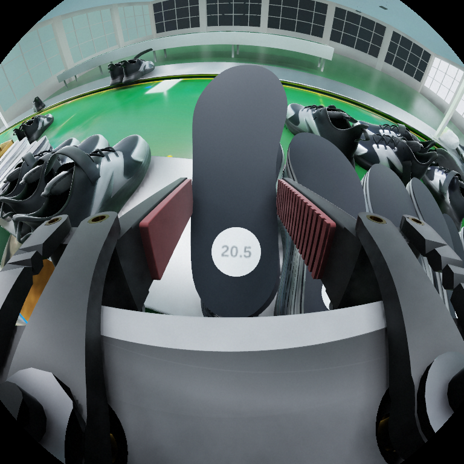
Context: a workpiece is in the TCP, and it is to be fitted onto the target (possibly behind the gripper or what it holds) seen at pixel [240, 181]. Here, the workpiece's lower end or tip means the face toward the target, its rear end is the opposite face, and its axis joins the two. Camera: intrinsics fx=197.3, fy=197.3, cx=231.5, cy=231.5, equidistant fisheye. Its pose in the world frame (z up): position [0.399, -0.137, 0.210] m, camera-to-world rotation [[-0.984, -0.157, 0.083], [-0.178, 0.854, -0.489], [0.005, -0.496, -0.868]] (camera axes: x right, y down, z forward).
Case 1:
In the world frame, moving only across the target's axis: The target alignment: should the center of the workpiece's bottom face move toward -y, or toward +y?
-y
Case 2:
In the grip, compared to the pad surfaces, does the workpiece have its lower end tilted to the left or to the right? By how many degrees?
Hard to tell from this view: probably between 5° left and 32° right. I'd look again from closer, or from another side.
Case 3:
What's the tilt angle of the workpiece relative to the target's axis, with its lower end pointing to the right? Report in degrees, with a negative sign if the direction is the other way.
-1
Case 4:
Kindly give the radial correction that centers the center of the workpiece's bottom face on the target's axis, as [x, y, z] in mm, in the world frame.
[-5.1, -6.1, 0.0]
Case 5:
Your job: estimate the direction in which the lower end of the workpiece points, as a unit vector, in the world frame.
[0.06, -0.33, -0.94]
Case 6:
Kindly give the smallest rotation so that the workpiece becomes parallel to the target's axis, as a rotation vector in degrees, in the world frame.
[19, 3, 0]
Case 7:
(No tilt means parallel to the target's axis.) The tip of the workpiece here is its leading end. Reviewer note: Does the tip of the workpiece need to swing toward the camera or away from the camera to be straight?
The tip needs to swing 19° toward the camera.
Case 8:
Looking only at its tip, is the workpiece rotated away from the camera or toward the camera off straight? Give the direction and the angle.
Away from the camera, 19°
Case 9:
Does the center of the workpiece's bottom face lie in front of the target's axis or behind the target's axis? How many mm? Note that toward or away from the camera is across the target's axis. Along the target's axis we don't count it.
In front, 5.4 mm
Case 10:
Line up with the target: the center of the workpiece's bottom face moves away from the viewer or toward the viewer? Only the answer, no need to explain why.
Away
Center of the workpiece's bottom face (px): (234, 148)
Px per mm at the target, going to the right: 1.1
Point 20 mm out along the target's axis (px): (241, 164)
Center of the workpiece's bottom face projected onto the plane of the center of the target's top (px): (233, 185)
